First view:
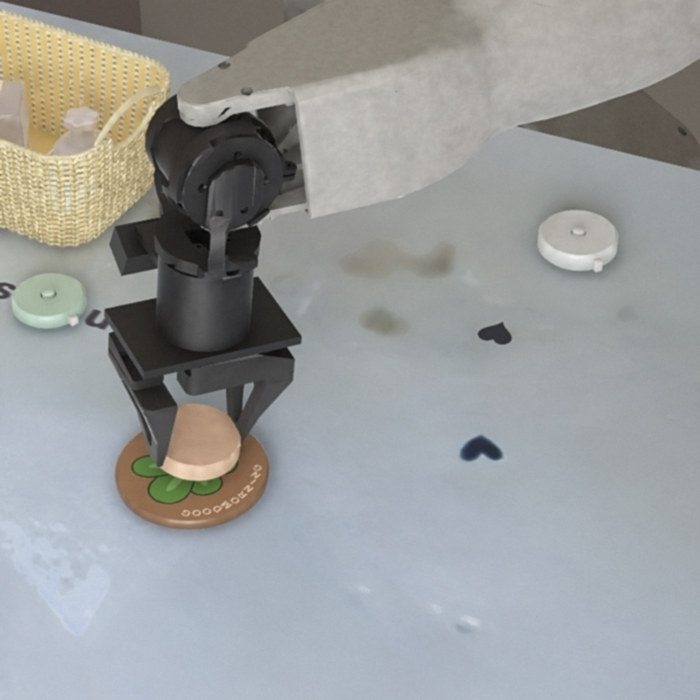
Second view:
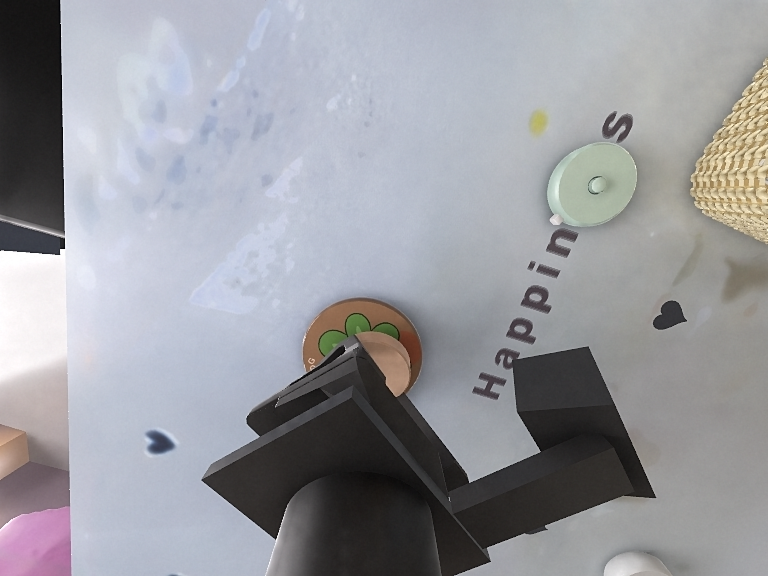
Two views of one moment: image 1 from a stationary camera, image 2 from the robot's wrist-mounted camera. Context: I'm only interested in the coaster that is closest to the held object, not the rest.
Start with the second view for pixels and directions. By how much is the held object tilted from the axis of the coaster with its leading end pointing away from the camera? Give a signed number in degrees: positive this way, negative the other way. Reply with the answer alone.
-7
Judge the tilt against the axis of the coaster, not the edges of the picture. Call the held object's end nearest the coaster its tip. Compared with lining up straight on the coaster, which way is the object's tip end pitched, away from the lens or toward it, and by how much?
Toward the lens, 7°
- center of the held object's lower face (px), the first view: [194, 449]
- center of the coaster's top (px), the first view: [192, 467]
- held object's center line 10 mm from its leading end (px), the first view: [195, 438]
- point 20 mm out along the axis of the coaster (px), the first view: [190, 444]
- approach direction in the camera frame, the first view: [0.00, 0.76, 0.65]
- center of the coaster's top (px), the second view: [361, 358]
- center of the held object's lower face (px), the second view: [373, 362]
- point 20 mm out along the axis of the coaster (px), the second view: [358, 372]
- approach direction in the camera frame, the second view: [0.05, -0.24, 0.97]
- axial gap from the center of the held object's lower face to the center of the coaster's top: 5.8 mm
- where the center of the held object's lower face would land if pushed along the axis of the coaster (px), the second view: [373, 358]
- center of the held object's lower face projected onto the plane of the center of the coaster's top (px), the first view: [195, 456]
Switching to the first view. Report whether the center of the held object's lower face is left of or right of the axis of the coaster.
right
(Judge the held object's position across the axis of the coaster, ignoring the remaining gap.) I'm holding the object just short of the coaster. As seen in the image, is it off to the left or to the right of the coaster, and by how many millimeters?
To the right, 2.3 mm
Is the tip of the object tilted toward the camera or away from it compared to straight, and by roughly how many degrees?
Away from the camera, 3°
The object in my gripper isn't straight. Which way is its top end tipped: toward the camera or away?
Toward the camera.
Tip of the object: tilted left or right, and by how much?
Left by 6°
